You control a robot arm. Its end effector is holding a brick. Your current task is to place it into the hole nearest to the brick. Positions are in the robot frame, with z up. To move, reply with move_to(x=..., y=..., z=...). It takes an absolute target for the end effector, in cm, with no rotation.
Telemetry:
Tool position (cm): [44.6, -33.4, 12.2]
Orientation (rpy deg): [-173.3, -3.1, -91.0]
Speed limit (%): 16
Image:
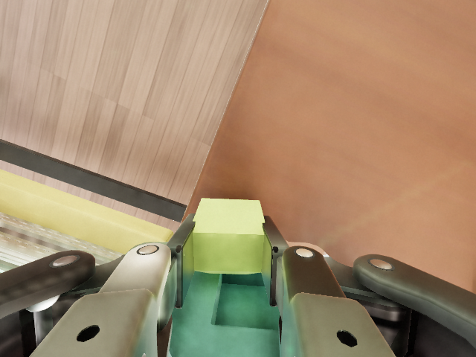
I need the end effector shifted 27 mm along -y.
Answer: move_to(x=44.6, y=-36.1, z=12.2)
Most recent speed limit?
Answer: 16%
